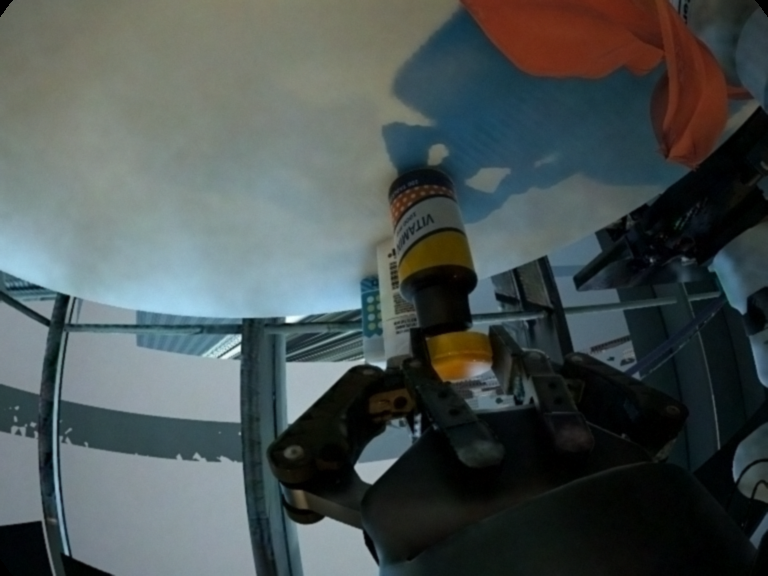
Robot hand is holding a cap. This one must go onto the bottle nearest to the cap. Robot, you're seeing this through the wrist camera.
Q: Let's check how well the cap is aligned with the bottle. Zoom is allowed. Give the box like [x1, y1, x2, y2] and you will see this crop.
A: [370, 250, 510, 390]
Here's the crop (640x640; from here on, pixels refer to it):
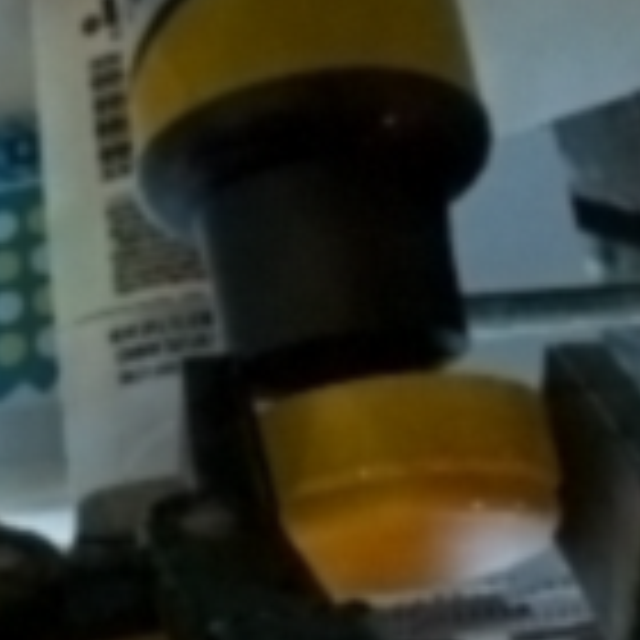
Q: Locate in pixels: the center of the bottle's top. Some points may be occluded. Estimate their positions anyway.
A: x=346, y=367
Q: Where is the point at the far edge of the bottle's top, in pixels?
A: x=352, y=396
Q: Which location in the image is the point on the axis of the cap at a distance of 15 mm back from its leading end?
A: x=399, y=556
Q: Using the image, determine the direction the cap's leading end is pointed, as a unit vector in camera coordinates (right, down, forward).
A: [-0.04, -0.86, 0.50]
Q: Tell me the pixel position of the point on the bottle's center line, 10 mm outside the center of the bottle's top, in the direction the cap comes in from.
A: x=358, y=445
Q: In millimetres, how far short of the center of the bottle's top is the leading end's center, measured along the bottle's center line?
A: 10.5 mm
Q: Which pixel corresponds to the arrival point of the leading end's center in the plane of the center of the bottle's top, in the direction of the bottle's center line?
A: x=371, y=352
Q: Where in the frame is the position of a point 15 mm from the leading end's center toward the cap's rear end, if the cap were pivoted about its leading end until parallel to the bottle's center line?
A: x=401, y=559
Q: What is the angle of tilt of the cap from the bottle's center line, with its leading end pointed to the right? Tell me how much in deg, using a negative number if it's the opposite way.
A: +1
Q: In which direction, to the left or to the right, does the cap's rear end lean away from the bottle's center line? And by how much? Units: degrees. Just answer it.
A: Left, 1 degree
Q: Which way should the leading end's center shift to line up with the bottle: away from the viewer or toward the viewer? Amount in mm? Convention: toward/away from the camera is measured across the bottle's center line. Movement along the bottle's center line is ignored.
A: Hard to tell from this view: probably between 2.0 mm toward and 8.0 mm away. I'd look again from closer, or from another side.
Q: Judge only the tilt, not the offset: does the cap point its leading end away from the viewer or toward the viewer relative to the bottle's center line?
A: Away
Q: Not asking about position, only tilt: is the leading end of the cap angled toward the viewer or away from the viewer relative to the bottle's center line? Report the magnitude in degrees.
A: Away, 7 degrees
